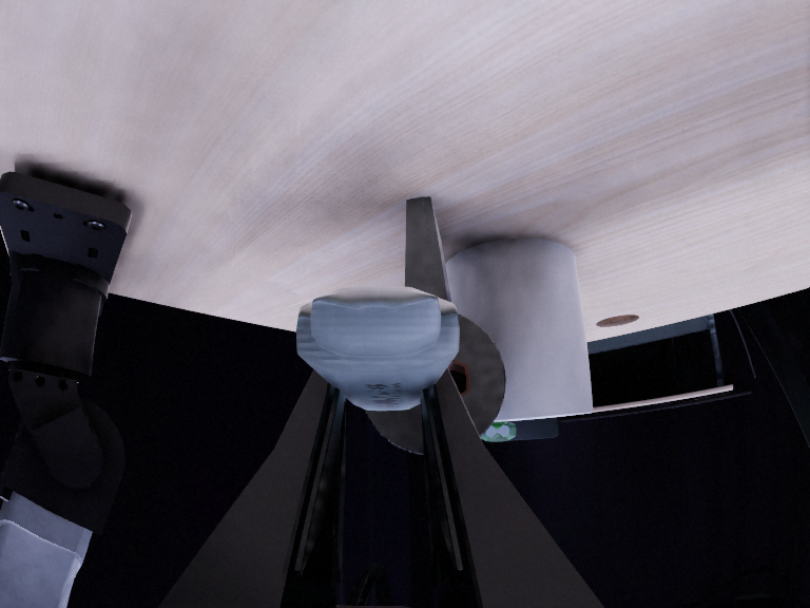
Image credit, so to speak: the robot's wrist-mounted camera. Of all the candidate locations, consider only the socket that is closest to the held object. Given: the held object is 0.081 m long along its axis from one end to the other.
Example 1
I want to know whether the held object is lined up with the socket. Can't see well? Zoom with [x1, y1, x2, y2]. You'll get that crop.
[200, 150, 590, 540]
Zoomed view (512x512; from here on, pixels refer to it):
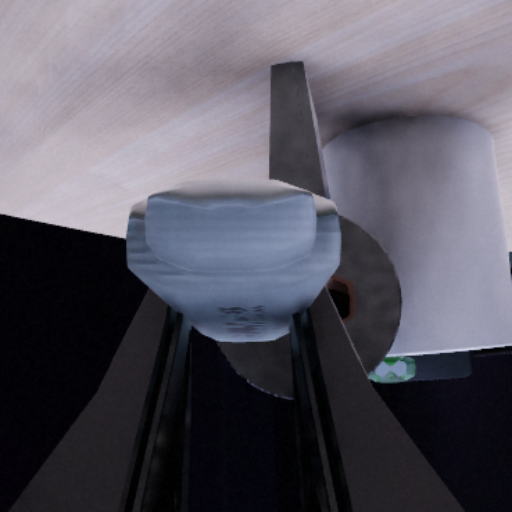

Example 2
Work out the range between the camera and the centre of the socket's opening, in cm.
15.4 cm

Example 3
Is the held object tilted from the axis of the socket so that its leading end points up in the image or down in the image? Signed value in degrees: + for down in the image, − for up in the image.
+2

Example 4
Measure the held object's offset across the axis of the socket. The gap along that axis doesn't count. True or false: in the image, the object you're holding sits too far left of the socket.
True

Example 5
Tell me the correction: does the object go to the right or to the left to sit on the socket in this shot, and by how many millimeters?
To the right, 12.3 millimeters

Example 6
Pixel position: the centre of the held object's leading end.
x=245, y=316

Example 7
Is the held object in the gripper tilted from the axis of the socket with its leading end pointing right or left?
Left

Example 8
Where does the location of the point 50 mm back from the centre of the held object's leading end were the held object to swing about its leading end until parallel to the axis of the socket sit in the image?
x=176, y=288

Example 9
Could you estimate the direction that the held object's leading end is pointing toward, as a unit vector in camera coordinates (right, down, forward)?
[-0.02, 0.34, 0.94]

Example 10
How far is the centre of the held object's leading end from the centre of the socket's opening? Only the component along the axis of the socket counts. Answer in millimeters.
Unclear when looking along the axis: roughly 14 to 31 mm. A side view would settle it.

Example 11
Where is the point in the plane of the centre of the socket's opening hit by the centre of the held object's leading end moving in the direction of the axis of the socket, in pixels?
x=261, y=322

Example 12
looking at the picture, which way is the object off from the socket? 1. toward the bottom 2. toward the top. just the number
1
